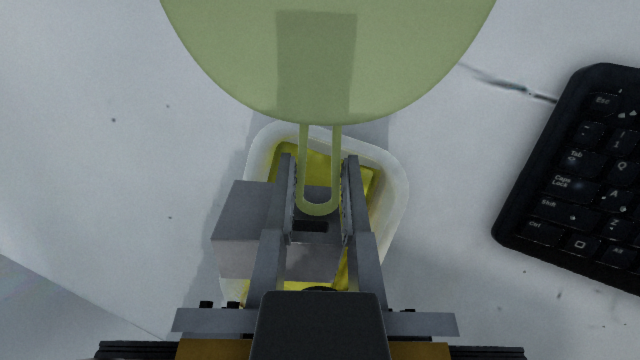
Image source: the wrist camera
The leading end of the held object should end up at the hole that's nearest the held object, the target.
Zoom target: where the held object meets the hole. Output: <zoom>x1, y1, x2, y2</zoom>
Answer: <zoom>210, 50, 420, 260</zoom>
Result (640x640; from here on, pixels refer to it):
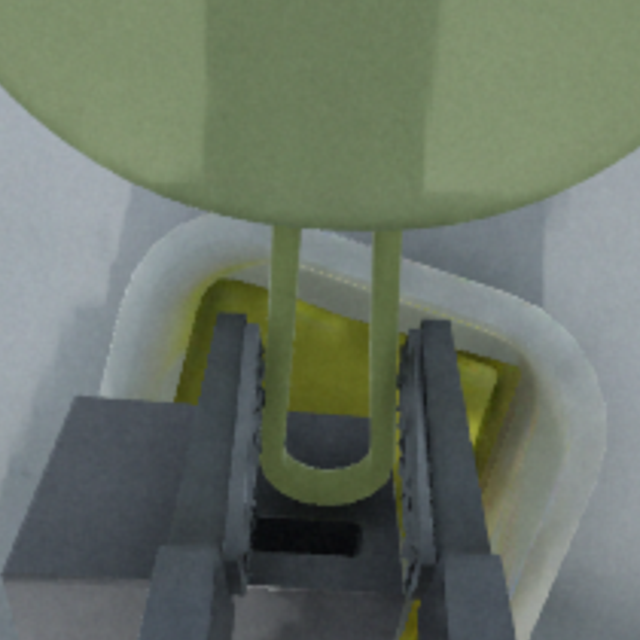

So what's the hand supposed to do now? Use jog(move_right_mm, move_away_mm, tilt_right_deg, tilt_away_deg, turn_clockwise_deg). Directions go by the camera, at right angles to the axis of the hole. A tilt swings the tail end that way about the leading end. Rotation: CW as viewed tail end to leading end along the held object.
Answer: jog(-4.7, -8.6, 4, -5, -1)
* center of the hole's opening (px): [294, 535]
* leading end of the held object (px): [325, 496]
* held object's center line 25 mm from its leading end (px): [330, 382]
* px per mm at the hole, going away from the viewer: 4.4
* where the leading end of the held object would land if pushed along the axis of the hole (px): [324, 503]
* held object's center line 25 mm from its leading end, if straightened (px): [340, 390]
